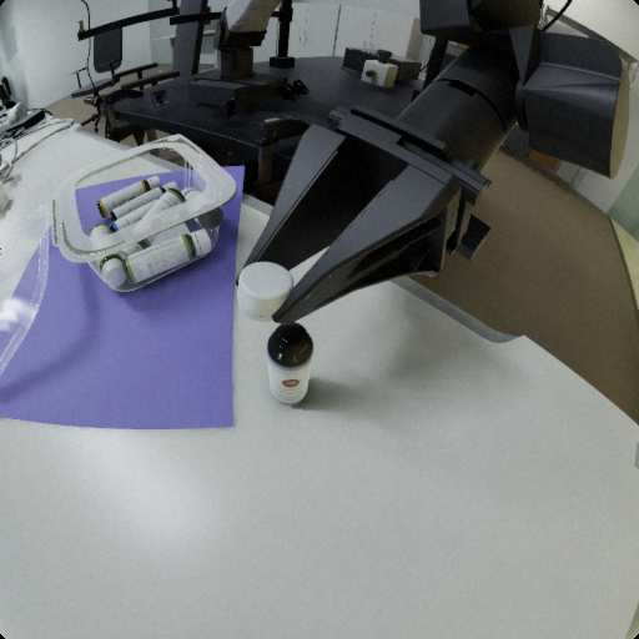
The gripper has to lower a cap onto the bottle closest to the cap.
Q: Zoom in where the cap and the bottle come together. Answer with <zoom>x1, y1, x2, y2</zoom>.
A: <zoom>210, 240, 350, 380</zoom>
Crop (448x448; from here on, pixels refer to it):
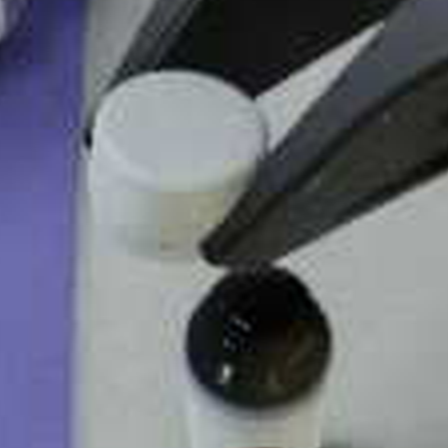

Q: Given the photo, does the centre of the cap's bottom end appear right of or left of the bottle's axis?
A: left

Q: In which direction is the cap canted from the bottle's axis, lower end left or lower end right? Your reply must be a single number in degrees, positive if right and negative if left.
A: -8

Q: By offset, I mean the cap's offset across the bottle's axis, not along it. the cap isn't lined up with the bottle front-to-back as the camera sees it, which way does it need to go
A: forward, toward the camera

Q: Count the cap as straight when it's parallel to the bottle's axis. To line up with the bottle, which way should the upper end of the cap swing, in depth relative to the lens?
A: Toward the lens
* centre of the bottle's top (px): (260,308)
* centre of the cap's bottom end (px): (171,201)
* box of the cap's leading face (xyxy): [89, 145, 252, 265]
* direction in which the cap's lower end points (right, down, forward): [-0.23, 0.65, 0.72]
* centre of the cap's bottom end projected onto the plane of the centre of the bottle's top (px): (178,300)
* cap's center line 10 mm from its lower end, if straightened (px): (167,151)
